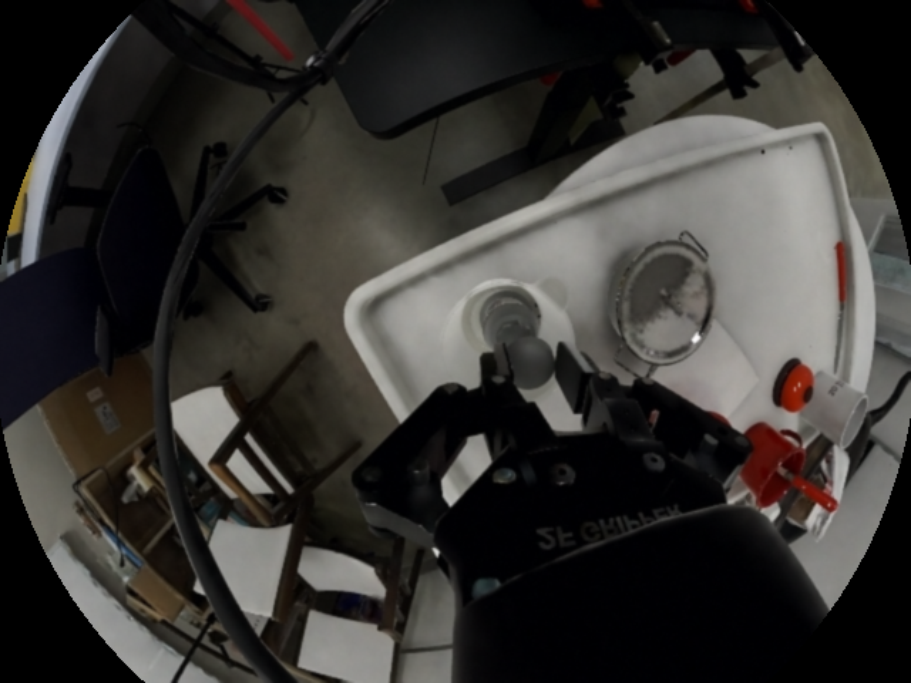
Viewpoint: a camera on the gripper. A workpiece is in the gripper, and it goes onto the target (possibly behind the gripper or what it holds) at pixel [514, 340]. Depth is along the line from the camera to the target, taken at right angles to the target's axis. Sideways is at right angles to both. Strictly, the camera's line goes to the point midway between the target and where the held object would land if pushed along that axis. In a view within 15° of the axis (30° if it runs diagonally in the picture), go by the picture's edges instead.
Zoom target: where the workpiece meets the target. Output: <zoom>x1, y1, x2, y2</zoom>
<zoom>450, 270, 600, 420</zoom>
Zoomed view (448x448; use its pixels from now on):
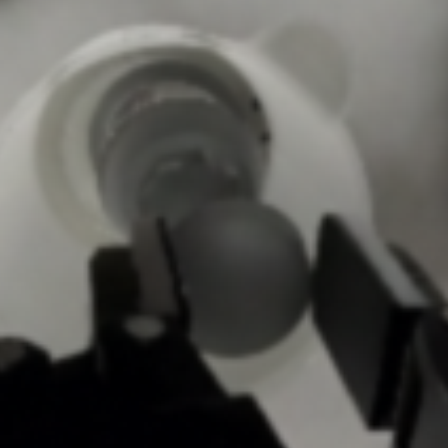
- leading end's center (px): (231, 273)
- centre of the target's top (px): (192, 210)
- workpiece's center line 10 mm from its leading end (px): (241, 298)
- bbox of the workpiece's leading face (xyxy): [152, 198, 307, 342]
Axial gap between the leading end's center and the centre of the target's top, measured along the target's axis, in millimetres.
Unclear at this size: probably 14 to 35 mm. A closer look would help.
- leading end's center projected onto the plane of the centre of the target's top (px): (215, 231)
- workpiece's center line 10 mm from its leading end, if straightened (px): (238, 293)
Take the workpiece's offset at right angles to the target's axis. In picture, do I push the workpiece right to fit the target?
No
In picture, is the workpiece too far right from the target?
Yes
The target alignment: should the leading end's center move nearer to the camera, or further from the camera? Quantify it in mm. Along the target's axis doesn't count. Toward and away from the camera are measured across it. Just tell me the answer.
nearer, 6.0 mm
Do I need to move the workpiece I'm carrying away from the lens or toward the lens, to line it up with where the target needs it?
I need to move it toward the lens.
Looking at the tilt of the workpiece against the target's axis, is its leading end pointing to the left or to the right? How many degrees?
left, 1.2 degrees
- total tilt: 6.7 degrees
